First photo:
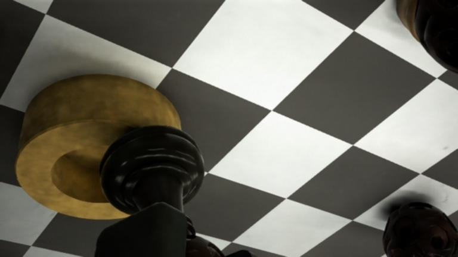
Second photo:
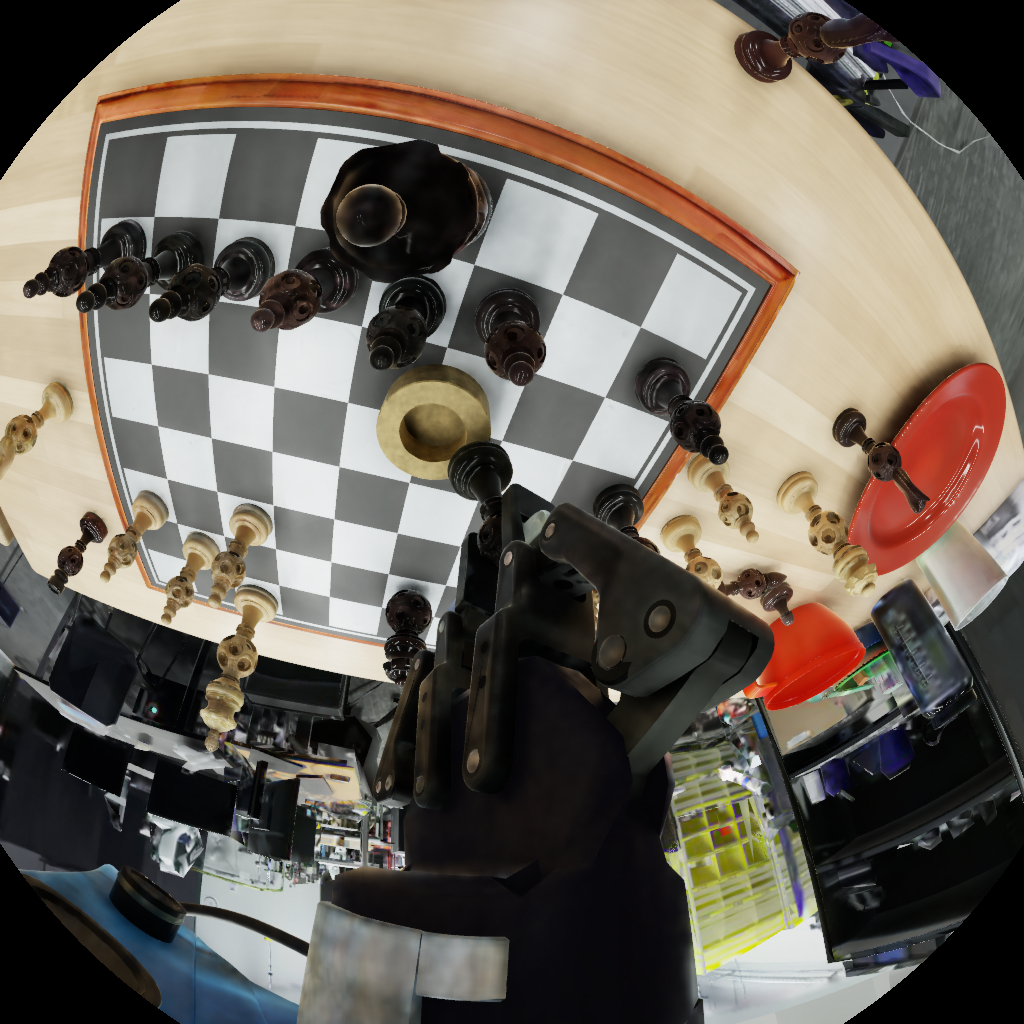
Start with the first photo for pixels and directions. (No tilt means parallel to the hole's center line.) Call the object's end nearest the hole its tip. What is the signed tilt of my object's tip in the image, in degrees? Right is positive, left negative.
-7.2°
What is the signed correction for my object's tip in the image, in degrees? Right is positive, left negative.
7.2°
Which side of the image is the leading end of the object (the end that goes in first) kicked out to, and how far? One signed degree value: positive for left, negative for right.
7.2°
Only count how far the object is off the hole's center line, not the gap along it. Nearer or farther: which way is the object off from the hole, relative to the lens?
Nearer
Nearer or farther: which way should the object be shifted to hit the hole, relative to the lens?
Farther
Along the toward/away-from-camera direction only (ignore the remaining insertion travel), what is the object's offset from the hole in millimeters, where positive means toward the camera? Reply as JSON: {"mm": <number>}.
{"mm": 18.2}
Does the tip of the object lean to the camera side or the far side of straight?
It leans to the far side, by 12.3°.
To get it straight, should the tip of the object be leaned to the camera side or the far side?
Lean it 12.3° to the camera side.
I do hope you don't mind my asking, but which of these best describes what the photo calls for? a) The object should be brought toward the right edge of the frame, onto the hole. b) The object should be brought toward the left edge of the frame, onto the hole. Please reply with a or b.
b
